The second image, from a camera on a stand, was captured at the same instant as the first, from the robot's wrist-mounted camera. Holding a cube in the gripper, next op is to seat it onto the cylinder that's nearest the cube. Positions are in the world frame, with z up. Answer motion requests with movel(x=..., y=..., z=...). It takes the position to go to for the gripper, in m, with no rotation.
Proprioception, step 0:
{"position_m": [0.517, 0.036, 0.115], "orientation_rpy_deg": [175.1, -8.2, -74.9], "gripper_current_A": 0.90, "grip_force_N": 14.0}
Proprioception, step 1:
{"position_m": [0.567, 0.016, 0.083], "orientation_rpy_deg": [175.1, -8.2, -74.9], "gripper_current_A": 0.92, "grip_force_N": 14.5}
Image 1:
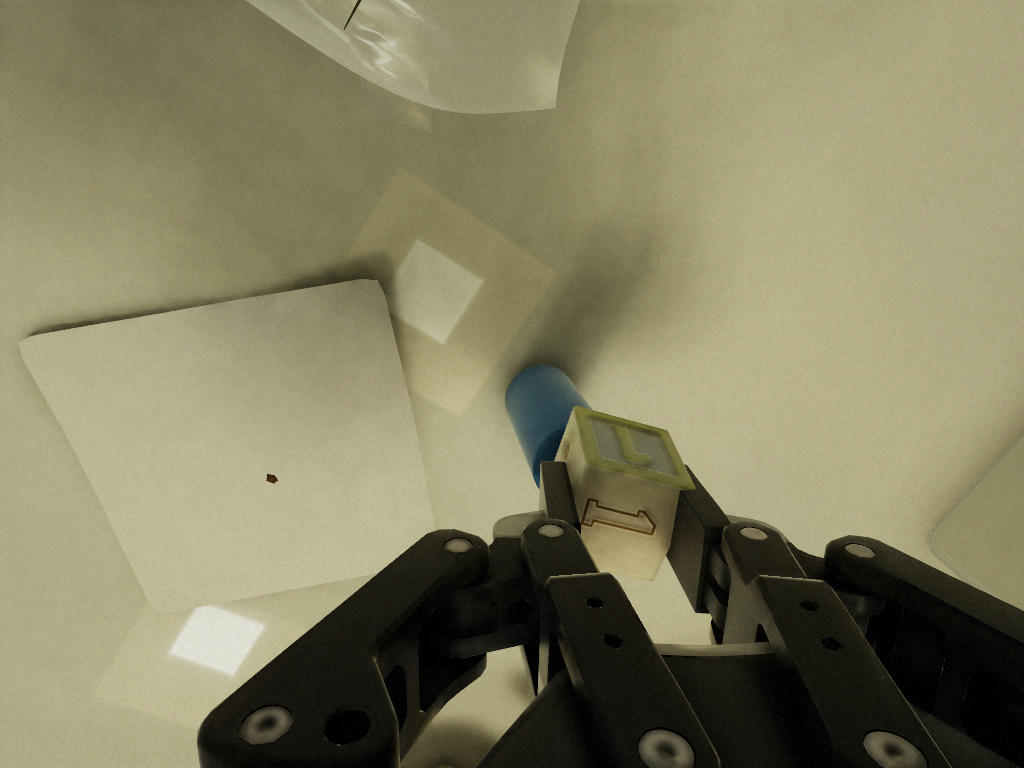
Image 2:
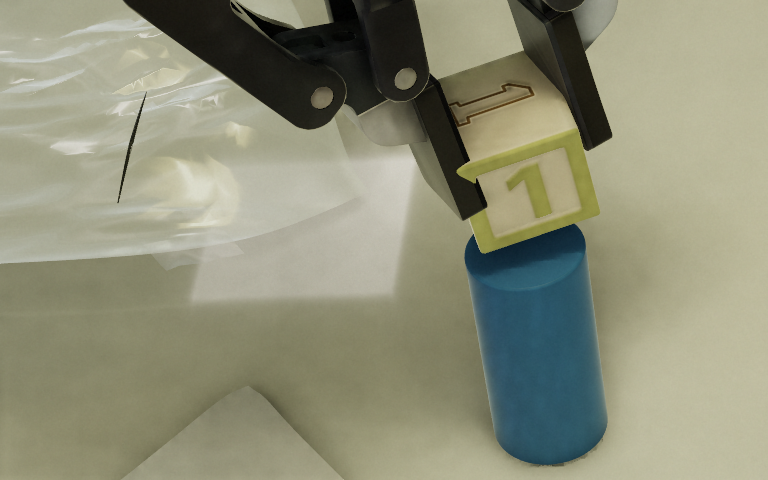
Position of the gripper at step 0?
[0.517, 0.036, 0.115]
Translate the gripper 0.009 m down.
movel(x=0.567, y=0.016, z=0.074)
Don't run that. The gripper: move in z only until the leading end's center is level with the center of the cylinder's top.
movel(x=0.567, y=0.016, z=0.073)
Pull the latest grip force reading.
14.5 N
